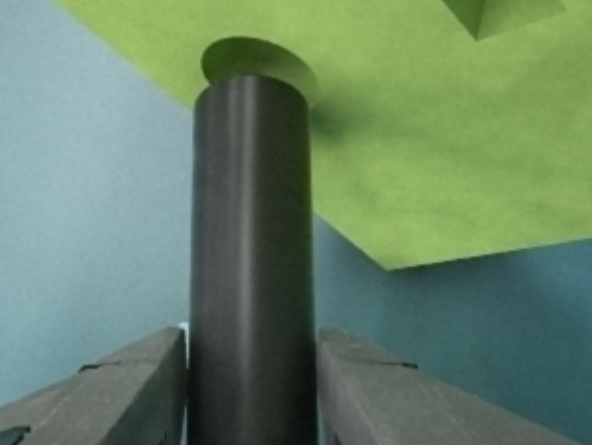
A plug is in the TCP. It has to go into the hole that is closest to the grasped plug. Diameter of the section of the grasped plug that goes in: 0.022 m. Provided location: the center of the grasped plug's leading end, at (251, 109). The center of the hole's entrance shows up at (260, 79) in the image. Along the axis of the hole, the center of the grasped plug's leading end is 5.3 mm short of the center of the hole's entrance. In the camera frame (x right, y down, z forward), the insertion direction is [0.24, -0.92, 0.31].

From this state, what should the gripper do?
Tilt the plug's rear end 15° left and 5° away from the camera, pivoting on its leading end. Shift the plug 2.4 mm toward the camera. Then push it straight in.
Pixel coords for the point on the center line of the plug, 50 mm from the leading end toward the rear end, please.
(253, 353)
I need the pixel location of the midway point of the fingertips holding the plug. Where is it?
(252, 342)
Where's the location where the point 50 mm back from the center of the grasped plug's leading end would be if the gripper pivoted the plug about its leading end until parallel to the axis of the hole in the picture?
(177, 348)
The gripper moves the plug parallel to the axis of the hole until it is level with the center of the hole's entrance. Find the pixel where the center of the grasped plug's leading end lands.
(258, 86)
